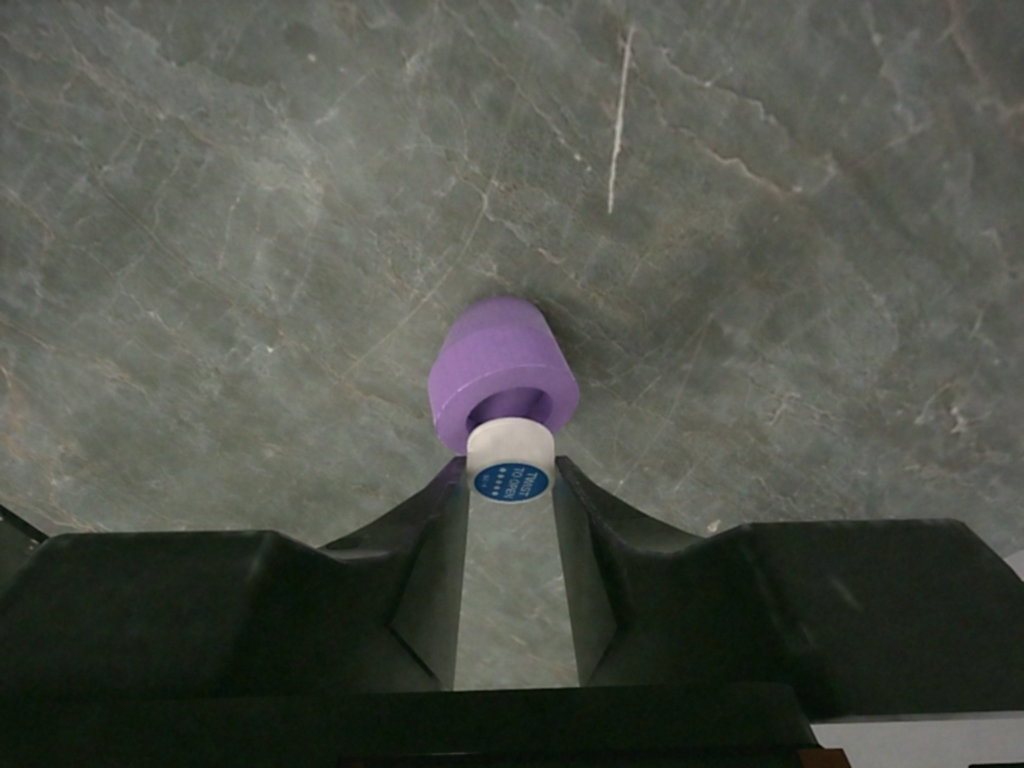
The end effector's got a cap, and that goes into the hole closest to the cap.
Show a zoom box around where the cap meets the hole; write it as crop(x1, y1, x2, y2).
crop(390, 340, 590, 540)
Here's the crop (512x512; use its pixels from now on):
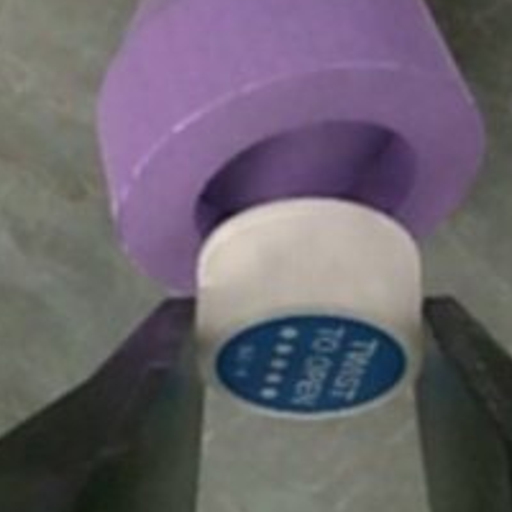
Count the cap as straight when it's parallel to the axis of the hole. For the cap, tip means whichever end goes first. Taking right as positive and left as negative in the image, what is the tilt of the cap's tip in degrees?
14°
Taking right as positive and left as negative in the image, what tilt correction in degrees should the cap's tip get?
-14°
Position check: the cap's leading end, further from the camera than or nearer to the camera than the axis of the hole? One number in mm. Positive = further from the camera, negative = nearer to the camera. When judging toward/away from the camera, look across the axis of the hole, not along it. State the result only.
4
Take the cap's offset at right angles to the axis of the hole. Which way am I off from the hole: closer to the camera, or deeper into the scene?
Deeper into the scene.
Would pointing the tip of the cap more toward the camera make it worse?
No
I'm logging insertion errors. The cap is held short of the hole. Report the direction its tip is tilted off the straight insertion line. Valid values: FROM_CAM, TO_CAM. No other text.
FROM_CAM
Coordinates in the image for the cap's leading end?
x=309, y=267
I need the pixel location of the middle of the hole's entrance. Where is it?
x=307, y=197
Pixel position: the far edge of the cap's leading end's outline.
x=326, y=326
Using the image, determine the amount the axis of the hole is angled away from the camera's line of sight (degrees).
56
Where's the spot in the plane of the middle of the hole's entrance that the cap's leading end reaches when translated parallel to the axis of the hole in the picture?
x=292, y=217
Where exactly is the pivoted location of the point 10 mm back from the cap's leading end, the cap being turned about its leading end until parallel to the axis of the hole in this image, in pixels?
x=329, y=330
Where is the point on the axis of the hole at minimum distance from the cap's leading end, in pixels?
x=324, y=247
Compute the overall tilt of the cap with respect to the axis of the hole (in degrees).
15
